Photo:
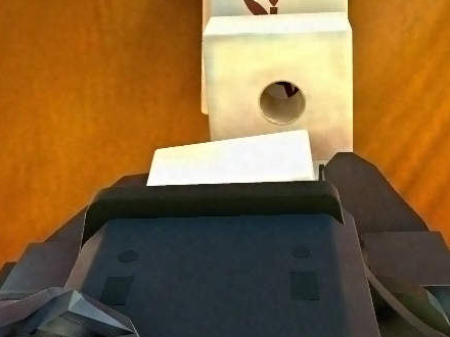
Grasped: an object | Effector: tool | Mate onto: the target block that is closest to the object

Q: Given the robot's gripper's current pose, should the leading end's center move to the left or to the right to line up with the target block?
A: right
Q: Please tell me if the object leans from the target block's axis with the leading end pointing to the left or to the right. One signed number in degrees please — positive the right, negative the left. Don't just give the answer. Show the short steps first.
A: Leading end at (243, 197)
10 mm back along its center line: (241, 228)
If it were straight, that would be at (240, 221)
The difference has a component of 2.1 px to the right
At about 5.15 px/mm, that's 2.1 / 5.15 = 0.4 mm
Its rear end leans asin(0.4 / 10) = 2° that way, so its leading end points to the left
So: -2
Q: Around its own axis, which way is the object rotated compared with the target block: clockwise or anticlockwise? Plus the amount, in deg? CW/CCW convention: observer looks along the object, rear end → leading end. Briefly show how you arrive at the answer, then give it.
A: Across its leading end, its midline runs from (170, 206) to (316, 187)
Matched to the target block, that would run from (169, 200) to (316, 193)
So it's rolled about 6° anticlockwise
So: anticlockwise, 6 degrees
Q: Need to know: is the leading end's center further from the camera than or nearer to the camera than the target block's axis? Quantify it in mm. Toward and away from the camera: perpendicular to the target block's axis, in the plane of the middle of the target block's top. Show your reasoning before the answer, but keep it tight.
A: Leading end at (243, 197), target block at (279, 99)
Gap along the axis ≈ 6.9 mm
Pushed straight on, it lands at (244, 182)
Its miss has a component of 85.6 px further from the camera
Scale that way ≈ 4.34 px/mm
Offset = 85.6 / 4.34 = 19.7 mm
So: further, 19.7 mm
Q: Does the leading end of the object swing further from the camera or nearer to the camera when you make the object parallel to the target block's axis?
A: further
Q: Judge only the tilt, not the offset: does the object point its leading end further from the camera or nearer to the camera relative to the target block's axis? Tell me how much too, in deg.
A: nearer, 10 degrees
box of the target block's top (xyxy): [200, 28, 353, 165]
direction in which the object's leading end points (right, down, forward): [-0.02, -0.50, 0.86]
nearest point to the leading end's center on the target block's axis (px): (279, 110)
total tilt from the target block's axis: 10 degrees
